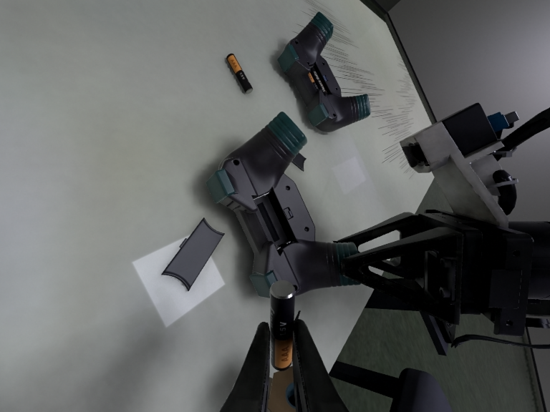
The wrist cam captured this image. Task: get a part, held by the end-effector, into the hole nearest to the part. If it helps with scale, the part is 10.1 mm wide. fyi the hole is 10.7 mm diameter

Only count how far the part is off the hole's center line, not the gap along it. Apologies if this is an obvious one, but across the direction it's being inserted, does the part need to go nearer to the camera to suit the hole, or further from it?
further
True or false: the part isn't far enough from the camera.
True
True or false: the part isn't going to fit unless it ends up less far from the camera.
False
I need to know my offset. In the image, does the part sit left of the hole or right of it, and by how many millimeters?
Left of it, 8.6 mm
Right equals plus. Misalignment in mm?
-8.6 mm
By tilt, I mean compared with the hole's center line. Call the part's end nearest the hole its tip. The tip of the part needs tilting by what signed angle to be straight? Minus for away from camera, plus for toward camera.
-2°
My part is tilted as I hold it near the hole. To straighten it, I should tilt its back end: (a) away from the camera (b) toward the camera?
b
